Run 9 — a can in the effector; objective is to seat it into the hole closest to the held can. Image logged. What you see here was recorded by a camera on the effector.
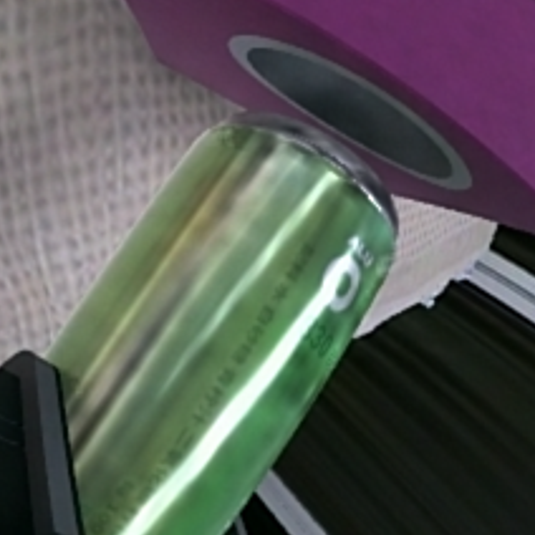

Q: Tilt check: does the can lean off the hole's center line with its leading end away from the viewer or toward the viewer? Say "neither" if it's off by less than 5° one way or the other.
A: Away

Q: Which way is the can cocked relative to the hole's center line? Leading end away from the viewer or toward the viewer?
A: Away

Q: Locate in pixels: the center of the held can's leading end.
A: x=306, y=183

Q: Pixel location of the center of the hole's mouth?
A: x=349, y=114

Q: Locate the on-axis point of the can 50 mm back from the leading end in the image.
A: x=194, y=355

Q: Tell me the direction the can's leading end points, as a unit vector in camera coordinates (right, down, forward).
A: [0.56, -0.82, 0.08]

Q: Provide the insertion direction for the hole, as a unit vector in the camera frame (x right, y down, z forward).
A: [0.48, -0.82, -0.32]

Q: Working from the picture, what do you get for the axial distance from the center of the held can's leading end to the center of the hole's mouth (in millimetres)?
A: 20.7 mm

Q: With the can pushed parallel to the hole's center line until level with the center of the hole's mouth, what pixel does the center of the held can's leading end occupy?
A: x=347, y=113

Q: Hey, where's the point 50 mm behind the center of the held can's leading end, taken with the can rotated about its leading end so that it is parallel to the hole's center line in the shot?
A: x=205, y=349
